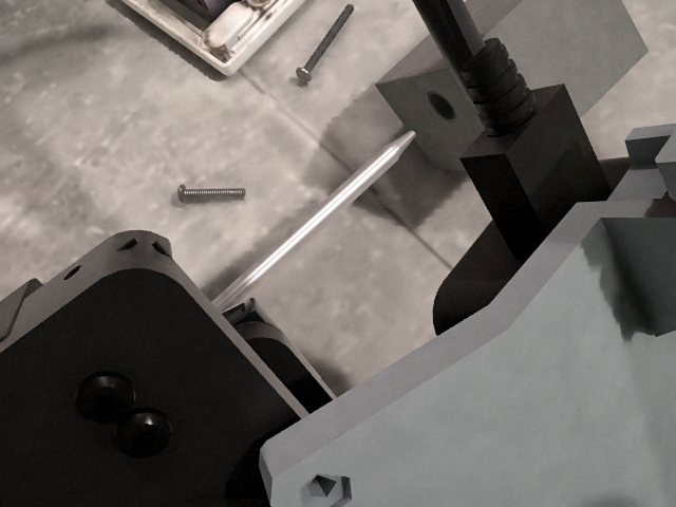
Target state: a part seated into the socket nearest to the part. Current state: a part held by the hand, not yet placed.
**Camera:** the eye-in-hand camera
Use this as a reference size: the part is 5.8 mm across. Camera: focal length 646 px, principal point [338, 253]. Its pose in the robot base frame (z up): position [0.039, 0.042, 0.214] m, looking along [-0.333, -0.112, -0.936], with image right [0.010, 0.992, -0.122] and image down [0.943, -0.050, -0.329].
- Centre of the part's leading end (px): [412, 133]
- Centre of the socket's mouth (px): [442, 106]
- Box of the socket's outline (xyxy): [430, 93, 454, 119]
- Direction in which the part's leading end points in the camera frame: [0.70, -0.66, 0.27]
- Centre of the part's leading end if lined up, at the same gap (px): [413, 133]
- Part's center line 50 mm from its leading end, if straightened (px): [290, 248]
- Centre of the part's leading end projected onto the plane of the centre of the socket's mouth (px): [441, 106]
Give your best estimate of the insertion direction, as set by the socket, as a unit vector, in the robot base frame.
[-0.69, 0.73, 0.00]
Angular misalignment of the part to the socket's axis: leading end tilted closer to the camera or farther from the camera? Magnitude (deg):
Farther, 7°
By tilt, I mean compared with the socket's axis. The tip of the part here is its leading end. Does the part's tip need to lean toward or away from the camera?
It needs to lean toward the camera.
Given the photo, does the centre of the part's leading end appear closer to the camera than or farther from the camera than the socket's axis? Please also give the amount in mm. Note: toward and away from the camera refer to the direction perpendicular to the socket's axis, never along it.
Closer, 0.1 mm
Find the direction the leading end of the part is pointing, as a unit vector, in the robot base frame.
[-0.71, 0.70, -0.13]
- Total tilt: 7°
